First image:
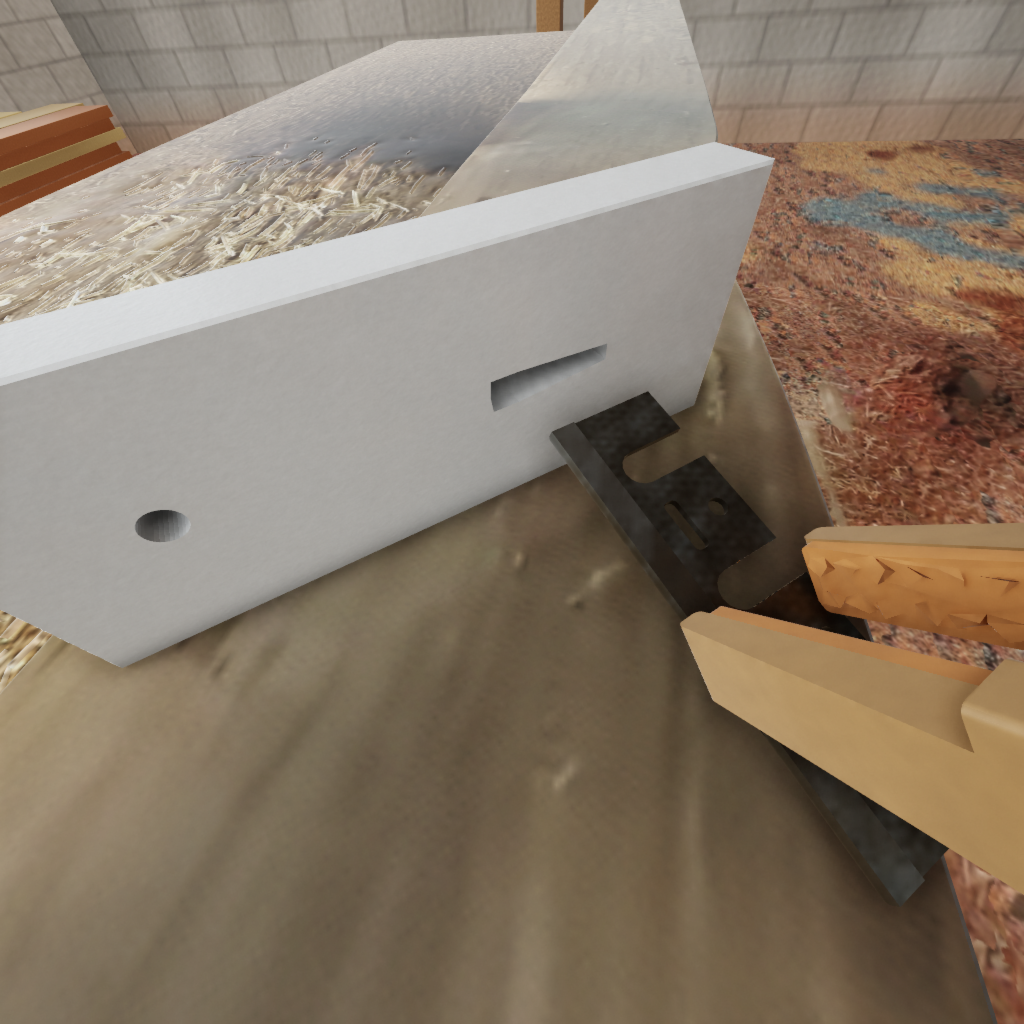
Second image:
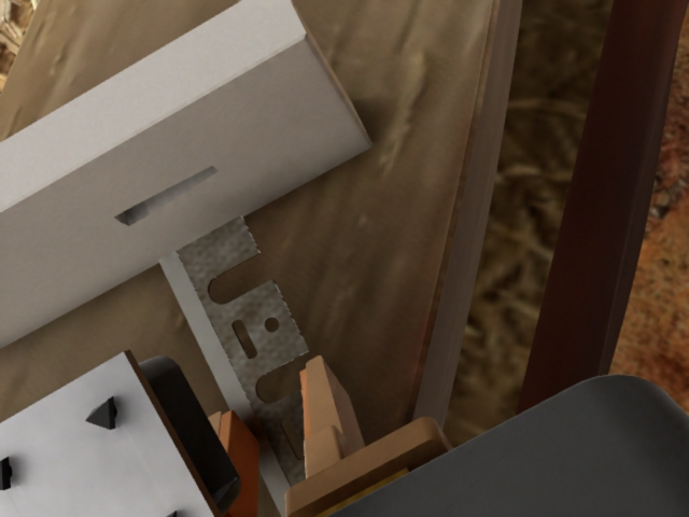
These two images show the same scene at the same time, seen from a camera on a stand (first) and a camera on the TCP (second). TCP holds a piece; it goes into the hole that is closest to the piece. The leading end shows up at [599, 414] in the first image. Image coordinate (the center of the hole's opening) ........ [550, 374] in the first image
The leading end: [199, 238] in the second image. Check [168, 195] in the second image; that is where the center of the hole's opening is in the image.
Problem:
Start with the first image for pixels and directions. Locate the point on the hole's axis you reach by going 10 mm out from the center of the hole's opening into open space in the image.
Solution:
[577, 398]
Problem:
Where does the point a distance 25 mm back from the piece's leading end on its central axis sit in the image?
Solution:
[676, 509]
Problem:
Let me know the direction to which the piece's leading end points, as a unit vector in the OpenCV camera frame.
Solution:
[-0.50, -0.79, 0.36]
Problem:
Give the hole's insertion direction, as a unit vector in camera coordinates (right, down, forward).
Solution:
[-0.49, -0.67, 0.56]
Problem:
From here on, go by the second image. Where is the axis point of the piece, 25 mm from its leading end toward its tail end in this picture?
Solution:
[242, 325]
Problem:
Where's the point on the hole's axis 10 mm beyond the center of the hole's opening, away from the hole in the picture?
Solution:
[180, 228]
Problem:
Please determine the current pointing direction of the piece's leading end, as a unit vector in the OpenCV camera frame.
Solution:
[-0.46, -0.88, 0.13]
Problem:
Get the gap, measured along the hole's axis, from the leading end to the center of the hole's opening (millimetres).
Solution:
13.9 mm
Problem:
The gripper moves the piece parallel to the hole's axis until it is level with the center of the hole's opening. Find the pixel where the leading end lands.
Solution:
[182, 193]
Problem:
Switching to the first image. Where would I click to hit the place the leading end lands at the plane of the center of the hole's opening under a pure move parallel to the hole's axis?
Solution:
[562, 380]
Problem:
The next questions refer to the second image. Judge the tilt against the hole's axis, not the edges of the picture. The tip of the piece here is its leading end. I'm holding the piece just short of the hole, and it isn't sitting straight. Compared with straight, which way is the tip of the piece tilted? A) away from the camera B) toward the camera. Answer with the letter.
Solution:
B
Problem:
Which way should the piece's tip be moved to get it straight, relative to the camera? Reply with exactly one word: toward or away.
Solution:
away
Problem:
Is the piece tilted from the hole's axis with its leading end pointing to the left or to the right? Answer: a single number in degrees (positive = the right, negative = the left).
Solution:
-5
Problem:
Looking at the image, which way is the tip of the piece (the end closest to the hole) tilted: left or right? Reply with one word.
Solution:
left
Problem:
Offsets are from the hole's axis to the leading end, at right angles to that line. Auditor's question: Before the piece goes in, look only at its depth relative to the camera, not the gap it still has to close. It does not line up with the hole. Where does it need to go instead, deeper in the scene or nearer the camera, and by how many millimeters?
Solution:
Nearer the camera, 1.5 mm
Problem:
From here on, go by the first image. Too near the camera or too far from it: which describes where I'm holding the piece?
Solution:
Too far from it.
